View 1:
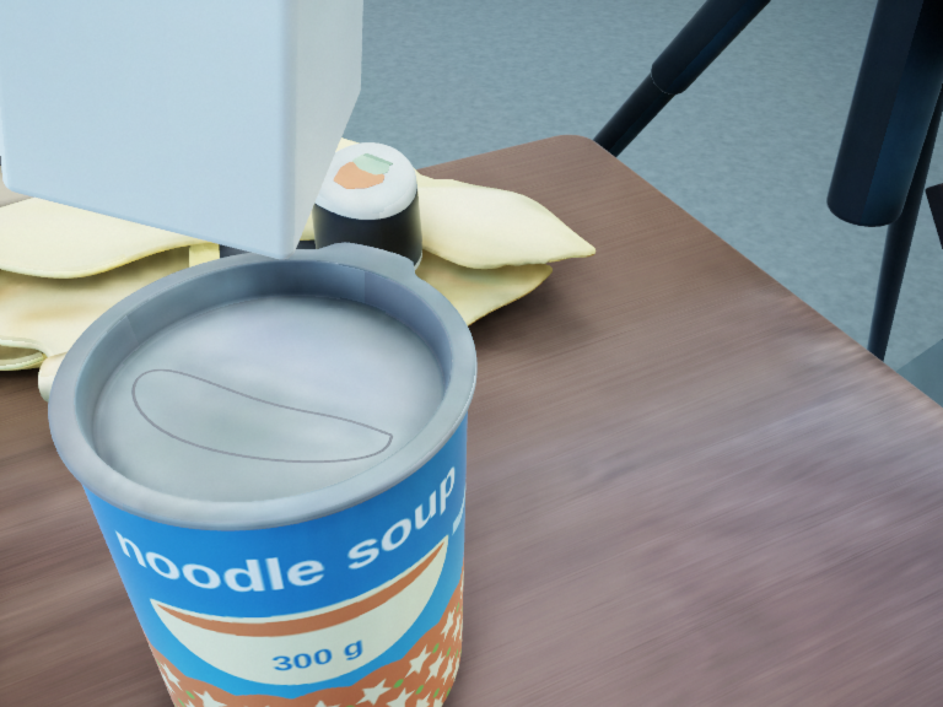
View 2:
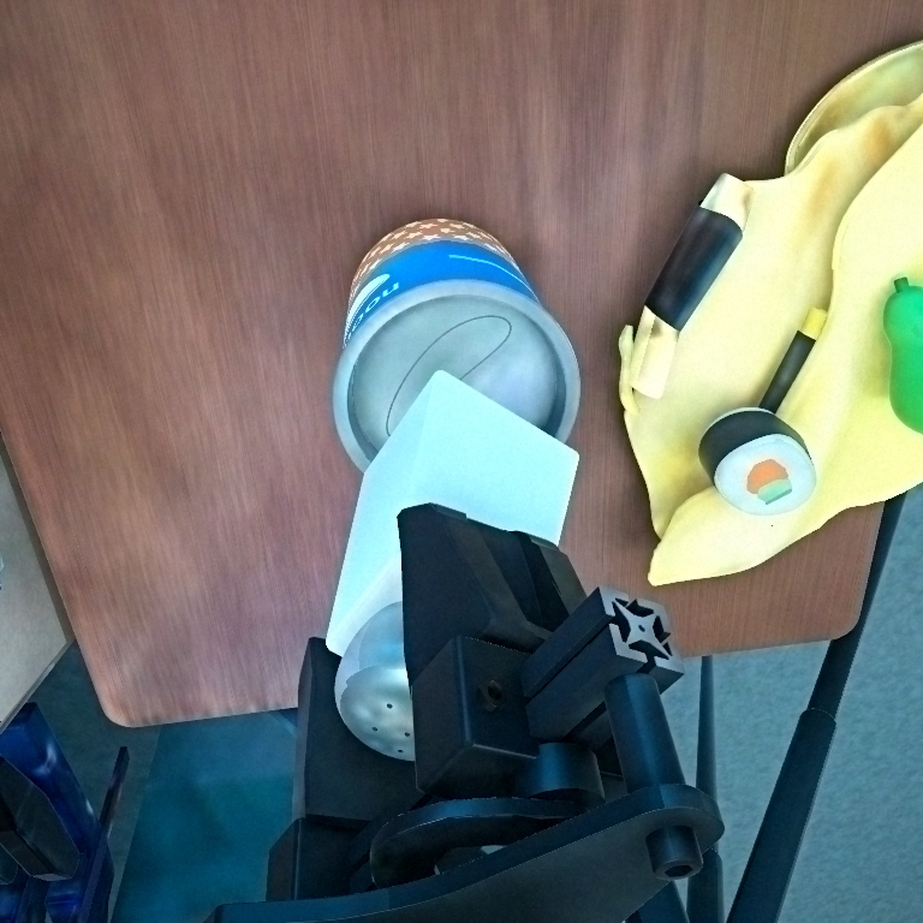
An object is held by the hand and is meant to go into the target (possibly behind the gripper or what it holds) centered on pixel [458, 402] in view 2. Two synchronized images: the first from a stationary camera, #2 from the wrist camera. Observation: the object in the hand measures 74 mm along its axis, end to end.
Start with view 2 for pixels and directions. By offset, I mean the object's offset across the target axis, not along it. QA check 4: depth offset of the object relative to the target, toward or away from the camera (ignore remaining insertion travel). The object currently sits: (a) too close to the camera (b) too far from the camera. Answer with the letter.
a

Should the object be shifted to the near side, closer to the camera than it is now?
No

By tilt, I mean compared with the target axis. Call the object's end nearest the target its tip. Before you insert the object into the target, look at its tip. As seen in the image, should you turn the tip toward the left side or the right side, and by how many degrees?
The left side, 16 degrees

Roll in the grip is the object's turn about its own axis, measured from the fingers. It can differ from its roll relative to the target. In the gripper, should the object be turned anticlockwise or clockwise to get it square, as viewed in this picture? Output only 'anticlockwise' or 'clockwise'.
anticlockwise

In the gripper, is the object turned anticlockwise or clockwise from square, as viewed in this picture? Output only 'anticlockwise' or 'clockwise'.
clockwise

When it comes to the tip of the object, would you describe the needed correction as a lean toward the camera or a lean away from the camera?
Away

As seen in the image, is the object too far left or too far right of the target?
Too far left
